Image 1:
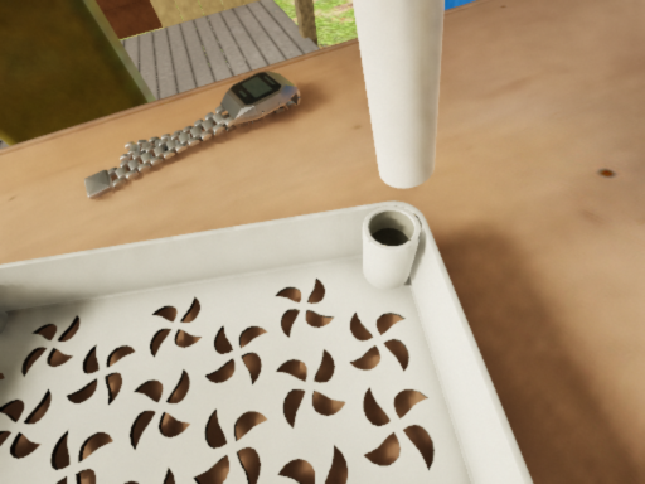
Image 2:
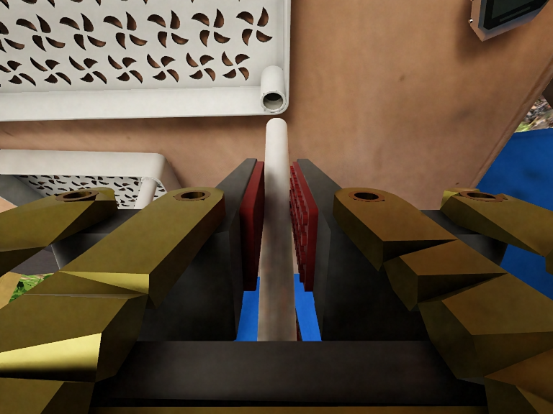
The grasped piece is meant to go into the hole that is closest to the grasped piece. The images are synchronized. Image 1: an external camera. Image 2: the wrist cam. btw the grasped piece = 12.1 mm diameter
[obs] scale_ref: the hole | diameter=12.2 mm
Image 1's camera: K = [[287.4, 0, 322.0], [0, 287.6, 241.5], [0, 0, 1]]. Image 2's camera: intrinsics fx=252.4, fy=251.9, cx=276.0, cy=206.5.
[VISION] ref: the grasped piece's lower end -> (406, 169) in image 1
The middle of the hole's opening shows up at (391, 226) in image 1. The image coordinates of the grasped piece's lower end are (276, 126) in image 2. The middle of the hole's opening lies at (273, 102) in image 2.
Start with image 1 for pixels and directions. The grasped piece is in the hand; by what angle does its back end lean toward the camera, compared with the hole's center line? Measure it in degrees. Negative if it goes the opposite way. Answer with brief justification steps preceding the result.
If it were straight, the grasped piece would be seen about 48° from end-on
It's seen about 45° from end-on
Its back end leans 48 - 45 = 3° toward the camera, so its leading end points away from the camera
So: 3
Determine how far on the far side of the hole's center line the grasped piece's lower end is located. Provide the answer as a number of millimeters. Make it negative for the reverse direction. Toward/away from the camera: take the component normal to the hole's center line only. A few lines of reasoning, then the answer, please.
Image 1: leading end at (406, 169), hole at (391, 226)
Image 2: leading end at (276, 126), hole at (273, 102)
Let g be the gap along the axis, d the offset away from image 1's camera, and s the offset to the right in image 1
s ≈ 1.4 mm
In image 1 it looks 13.5 mm out along the axis: 0.6 g + 0.8 d - 0.01 s = 13.5
In image 2 it looks 2.1 mm across the axis (right is positive): 0.95 d - 0.32 s = 2.1
Solving: g = 18.9 mm, d = 2.7 mm
So: 2.7
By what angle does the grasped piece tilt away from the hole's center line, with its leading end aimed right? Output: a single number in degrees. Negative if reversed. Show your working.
Leading end at (406, 169)
20 mm back along its center line: (402, 85)
If it were straight, that would be at (420, 80)
The difference has a component of 17.5 px left
At about 5.97 px/mm, that's 17.5 / 5.97 = 2.9 mm
Its back end leans asin(2.9 / 20) = 8° that way, so its leading end points right
So: 8
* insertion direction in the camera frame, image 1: [0.12, 0.56, 0.82]
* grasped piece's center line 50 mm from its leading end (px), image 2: (276, 190)
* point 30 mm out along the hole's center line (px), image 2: (273, 137)
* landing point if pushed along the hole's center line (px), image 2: (276, 105)
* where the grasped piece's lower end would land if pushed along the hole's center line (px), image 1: (398, 219)
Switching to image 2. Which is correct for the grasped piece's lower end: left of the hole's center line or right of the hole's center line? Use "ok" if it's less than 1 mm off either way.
right
